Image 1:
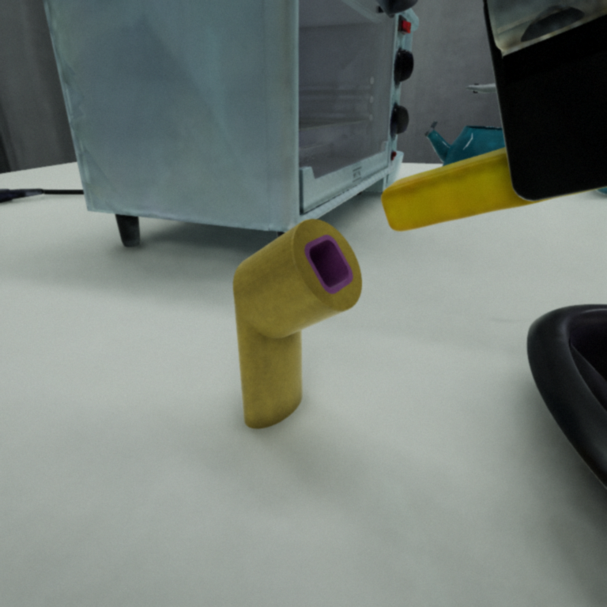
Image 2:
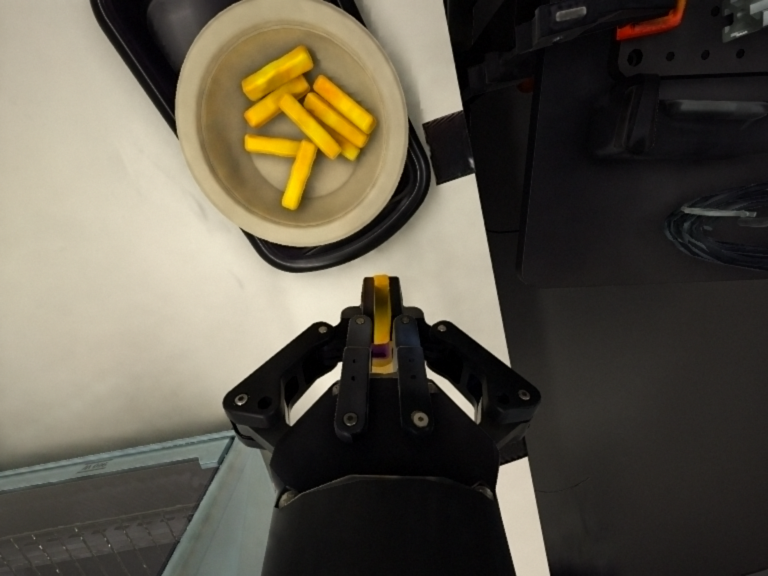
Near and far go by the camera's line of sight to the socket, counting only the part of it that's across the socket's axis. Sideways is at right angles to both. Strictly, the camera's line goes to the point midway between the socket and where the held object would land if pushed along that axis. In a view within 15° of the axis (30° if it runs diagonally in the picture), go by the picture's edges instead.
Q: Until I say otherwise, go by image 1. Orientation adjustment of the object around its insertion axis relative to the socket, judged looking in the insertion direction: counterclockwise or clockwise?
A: clockwise
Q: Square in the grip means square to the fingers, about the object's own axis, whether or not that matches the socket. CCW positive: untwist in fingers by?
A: -9.2°
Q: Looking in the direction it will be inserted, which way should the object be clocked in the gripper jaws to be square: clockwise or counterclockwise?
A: Clockwise
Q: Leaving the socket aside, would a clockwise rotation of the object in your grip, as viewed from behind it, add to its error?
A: No
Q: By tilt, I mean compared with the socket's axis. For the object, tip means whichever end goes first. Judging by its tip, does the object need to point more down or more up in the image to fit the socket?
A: down
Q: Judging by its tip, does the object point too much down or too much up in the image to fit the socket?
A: up
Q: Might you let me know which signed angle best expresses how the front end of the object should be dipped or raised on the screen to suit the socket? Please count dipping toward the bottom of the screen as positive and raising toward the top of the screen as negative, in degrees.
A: +14.8°
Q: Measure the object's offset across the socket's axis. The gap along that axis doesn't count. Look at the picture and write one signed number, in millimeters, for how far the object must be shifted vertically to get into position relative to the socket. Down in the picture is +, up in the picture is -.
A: +5.1 mm
